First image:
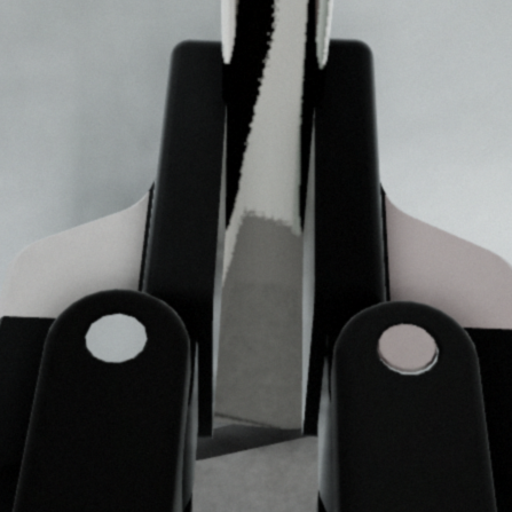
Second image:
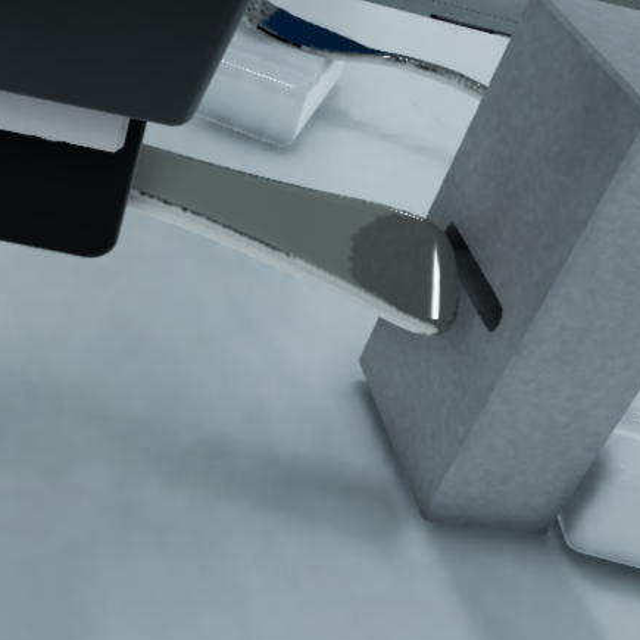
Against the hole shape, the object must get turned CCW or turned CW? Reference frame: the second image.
CCW

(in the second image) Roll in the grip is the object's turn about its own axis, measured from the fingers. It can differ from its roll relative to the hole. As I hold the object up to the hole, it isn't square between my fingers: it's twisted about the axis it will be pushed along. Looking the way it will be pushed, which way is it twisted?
Clockwise

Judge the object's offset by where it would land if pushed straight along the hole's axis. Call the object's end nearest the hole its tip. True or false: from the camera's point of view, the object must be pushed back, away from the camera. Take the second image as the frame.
True

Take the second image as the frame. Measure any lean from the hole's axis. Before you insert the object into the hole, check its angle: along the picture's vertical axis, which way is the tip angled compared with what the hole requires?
Down

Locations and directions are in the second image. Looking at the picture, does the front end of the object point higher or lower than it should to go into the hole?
lower

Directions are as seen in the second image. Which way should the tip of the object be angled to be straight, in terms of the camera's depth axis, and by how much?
Away from the camera, 4°

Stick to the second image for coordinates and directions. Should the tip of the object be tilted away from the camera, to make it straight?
Yes

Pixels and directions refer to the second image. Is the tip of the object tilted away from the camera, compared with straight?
No

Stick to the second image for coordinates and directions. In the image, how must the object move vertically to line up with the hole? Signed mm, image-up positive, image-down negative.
+1.9 mm

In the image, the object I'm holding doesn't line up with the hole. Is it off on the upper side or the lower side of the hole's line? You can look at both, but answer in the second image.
lower

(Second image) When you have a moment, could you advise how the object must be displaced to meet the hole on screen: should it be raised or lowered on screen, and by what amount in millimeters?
Raised, 1.9 mm
